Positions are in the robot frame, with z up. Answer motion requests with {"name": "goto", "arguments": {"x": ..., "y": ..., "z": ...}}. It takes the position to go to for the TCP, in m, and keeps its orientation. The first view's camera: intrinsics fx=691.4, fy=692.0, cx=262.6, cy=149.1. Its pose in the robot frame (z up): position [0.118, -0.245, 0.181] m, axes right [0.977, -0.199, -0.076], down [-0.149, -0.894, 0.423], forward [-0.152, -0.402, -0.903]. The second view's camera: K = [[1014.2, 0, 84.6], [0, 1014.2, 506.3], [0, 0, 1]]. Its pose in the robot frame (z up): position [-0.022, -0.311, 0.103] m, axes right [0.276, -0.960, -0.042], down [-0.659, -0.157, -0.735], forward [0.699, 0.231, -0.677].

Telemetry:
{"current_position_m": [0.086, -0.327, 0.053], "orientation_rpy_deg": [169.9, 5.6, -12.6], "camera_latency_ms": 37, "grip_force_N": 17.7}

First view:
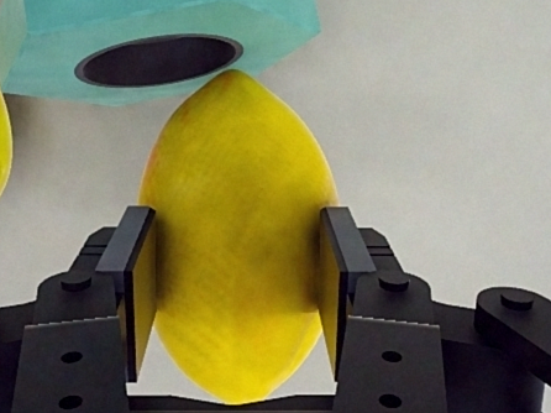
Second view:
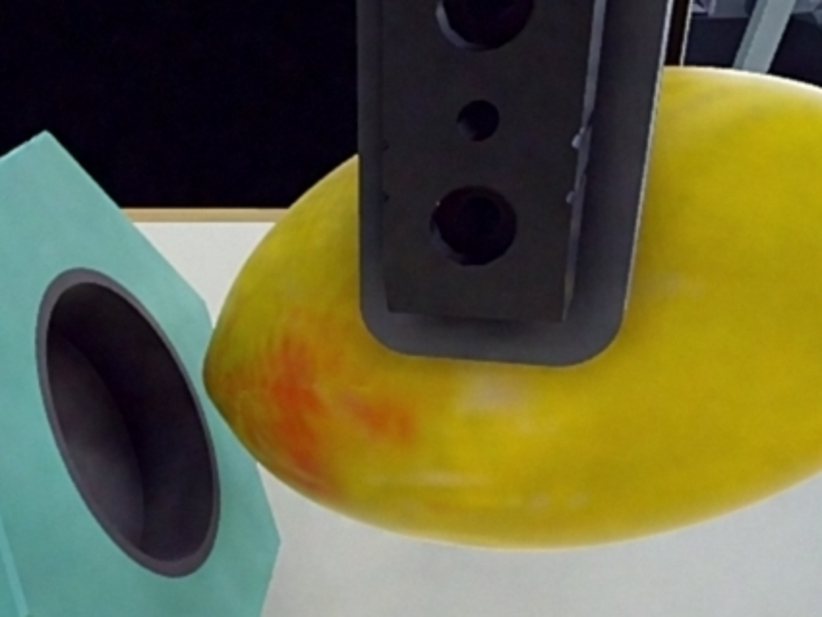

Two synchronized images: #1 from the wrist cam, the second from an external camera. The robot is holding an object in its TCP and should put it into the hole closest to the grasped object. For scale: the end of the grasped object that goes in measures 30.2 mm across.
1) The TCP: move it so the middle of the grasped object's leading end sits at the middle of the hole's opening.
{"name": "goto", "arguments": {"x": 0.071, "y": -0.321, "z": 0.057}}
